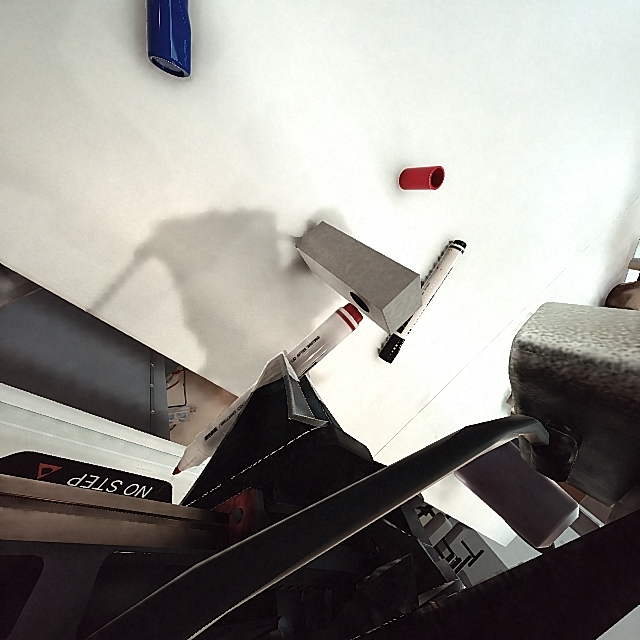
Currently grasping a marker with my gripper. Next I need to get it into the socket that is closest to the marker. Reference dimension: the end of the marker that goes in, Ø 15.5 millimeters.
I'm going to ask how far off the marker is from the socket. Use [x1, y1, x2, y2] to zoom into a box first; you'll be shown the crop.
[290, 270, 410, 390]
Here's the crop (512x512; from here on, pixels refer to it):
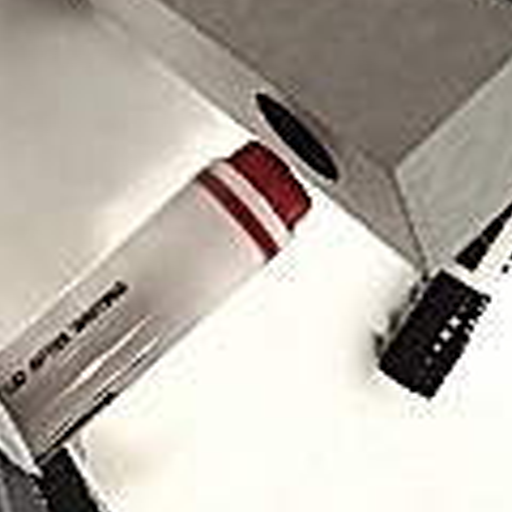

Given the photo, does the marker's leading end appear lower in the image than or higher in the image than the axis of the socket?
lower

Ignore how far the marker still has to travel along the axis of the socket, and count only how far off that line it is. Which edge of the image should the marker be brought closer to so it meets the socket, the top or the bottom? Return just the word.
top

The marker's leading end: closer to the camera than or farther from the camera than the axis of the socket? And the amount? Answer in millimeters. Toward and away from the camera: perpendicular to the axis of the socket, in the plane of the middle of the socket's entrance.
Hard to tell from this view: probably between 5.0 mm closer and 7.0 mm farther. I'd look again from closer, or from another side.

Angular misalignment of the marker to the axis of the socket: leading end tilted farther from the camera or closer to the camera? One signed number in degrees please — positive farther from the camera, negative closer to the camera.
-1

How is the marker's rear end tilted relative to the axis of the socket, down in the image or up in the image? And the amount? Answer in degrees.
up, 1°

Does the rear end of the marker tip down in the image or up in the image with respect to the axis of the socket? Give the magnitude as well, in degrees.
up, 1°
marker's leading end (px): (284, 173)
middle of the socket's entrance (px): (296, 137)
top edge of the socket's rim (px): (255, 94)
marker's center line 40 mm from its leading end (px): (60, 373)
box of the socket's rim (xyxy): [255, 93, 339, 181]
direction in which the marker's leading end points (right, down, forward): [0.75, -0.66, 0.04]
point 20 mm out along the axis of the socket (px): (189, 237)
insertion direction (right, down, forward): [0.73, -0.68, 0.05]
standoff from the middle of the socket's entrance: 5.0 mm
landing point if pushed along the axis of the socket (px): (311, 148)
